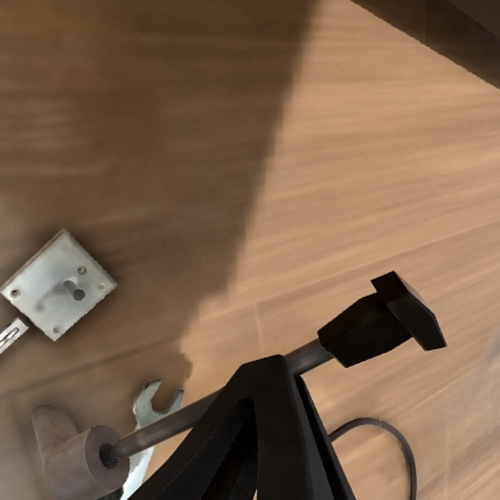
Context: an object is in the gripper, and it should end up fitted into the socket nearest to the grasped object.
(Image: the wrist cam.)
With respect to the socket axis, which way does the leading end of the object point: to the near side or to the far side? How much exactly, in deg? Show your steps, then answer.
If it were straight, the object would be seen about 52° from end-on
It's seen about 48° from end-on
Its back end leans 52 - 48 = 4° to the near side, so its leading end points to the far side
=> far side, 4°
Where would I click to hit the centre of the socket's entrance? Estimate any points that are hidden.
(108, 455)
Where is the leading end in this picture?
(112, 453)
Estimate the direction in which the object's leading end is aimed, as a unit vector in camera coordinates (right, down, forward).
[-0.80, 0.49, 0.33]
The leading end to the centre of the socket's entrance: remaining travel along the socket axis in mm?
2.0 mm
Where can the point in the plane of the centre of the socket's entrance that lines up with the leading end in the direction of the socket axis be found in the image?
(108, 455)
